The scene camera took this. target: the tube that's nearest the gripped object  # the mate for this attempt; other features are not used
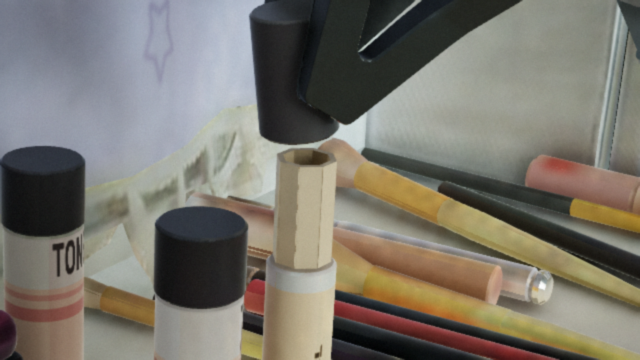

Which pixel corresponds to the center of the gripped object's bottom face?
[299, 131]

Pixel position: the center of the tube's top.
[307, 157]

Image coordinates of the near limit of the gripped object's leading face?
[299, 145]

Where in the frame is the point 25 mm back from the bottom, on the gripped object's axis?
[291, 26]

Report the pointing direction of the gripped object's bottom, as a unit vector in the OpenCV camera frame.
[0.07, 0.92, 0.39]

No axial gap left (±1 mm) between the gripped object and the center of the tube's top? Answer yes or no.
no

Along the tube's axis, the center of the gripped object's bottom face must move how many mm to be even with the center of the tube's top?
6 mm

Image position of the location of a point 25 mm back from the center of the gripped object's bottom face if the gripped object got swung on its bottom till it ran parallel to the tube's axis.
[305, 25]

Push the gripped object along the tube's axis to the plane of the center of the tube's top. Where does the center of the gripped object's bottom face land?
[298, 157]

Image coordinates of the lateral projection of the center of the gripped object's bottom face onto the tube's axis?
[308, 130]

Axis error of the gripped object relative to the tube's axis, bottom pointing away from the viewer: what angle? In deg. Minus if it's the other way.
+3

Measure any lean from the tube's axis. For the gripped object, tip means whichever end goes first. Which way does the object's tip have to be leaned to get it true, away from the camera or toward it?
Toward

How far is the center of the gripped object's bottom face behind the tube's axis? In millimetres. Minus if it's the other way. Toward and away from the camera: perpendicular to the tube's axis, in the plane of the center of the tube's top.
-1

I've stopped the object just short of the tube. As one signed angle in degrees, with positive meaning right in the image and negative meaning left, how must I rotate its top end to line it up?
7°

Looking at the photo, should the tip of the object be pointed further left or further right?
It should be pointed further left.
